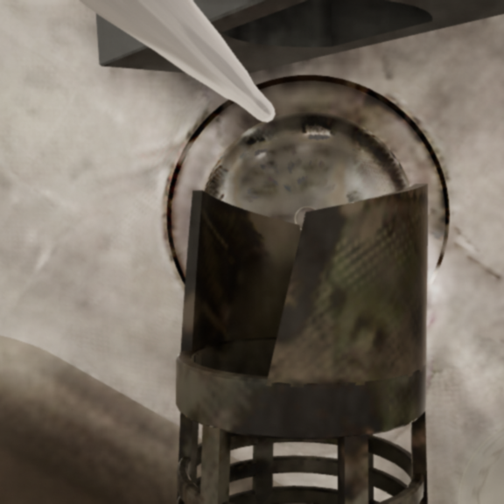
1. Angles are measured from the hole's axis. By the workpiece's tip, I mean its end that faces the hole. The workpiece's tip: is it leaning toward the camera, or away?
away
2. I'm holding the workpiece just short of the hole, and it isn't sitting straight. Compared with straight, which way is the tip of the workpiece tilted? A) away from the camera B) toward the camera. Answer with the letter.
A
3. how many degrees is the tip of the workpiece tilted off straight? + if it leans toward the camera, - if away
-9°
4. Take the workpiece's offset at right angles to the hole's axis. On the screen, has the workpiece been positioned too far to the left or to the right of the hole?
It has been positioned too far to the left.
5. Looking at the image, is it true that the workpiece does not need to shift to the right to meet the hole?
No
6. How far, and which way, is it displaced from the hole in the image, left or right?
5 mm left
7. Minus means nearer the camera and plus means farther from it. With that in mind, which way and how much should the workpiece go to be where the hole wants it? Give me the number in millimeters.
+29 mm
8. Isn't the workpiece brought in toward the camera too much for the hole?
Yes
